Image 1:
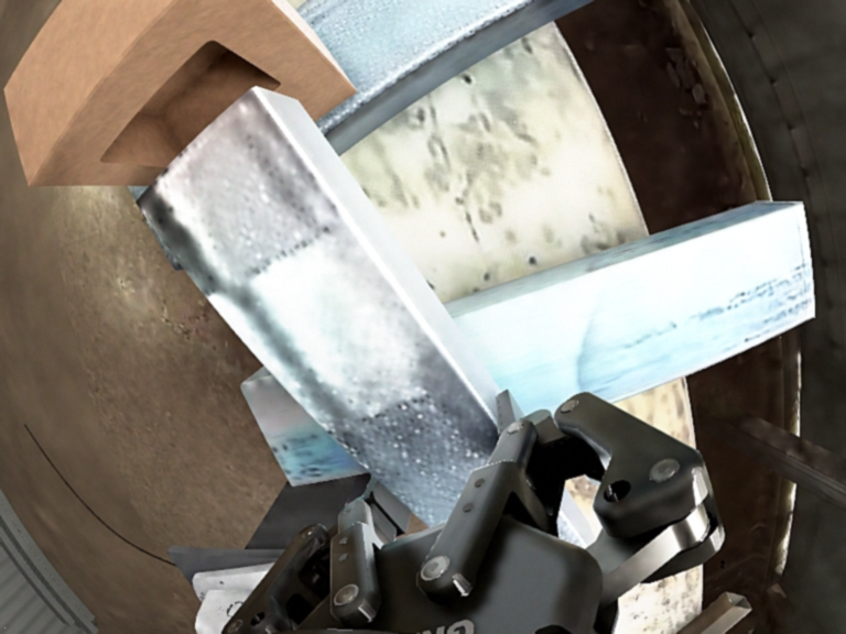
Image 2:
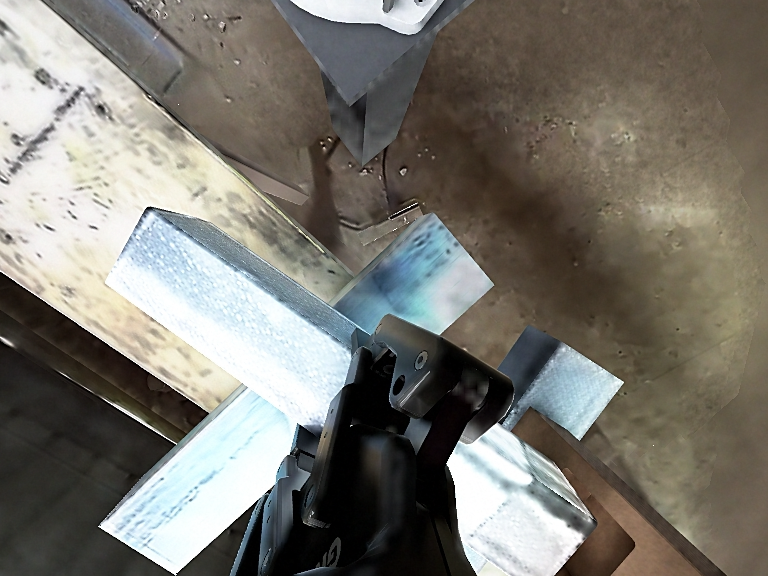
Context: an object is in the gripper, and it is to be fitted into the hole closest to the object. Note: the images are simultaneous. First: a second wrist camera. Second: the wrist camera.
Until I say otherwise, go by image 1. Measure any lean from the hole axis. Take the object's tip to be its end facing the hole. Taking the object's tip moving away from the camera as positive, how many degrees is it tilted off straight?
-12°
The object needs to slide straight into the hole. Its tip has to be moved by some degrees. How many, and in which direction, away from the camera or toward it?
12 degrees, away from the camera.
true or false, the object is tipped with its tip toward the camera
true
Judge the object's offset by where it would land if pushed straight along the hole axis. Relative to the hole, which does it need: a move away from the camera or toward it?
toward
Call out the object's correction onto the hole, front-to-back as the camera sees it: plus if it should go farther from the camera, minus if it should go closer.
-3.0 mm
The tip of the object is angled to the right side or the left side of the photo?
It is angled to the left side.
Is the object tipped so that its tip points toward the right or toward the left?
Its tip points toward the left.
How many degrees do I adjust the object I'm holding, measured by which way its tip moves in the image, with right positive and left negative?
5°
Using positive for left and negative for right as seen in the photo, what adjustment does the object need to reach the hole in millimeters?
+3.4 mm
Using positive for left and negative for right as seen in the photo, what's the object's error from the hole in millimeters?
-3.4 mm
